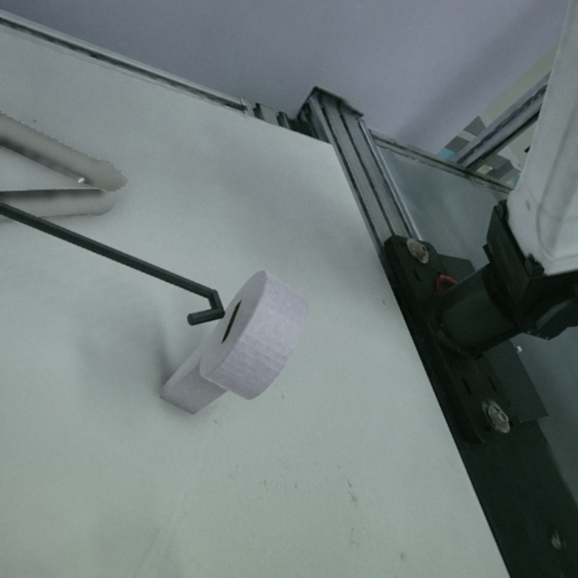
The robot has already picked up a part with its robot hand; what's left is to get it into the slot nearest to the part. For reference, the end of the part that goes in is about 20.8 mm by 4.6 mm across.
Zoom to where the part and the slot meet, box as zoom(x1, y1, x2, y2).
zoom(0, 120, 270, 390)
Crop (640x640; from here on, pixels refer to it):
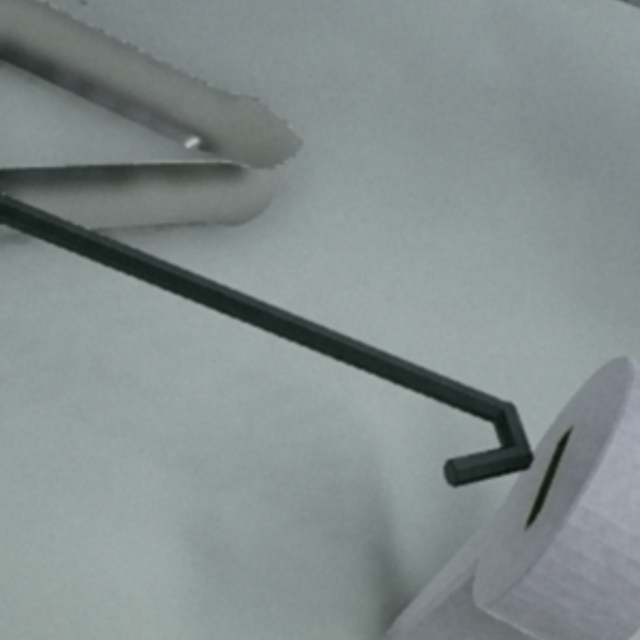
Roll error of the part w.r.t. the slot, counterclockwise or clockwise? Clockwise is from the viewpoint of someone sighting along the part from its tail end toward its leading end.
counterclockwise
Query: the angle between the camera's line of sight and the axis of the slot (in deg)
77.7°
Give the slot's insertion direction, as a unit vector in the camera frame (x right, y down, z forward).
[0.81, 0.52, 0.28]
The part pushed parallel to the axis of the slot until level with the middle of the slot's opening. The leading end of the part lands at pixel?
(554, 474)
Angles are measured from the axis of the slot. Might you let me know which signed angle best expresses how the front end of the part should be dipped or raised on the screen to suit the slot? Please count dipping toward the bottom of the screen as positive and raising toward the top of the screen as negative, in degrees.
+8.5°
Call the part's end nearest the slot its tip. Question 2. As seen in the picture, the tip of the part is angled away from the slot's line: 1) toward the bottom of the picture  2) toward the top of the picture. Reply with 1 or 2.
2
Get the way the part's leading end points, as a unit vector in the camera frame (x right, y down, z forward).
[0.90, 0.39, 0.19]
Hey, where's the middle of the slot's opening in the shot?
(549, 476)
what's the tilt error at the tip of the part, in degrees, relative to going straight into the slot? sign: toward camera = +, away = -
+6.4°
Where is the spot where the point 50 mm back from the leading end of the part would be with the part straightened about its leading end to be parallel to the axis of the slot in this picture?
(268, 306)
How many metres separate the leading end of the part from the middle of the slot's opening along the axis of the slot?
0.0044 m
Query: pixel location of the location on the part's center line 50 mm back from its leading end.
(250, 348)
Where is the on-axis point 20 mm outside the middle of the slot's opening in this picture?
(450, 419)
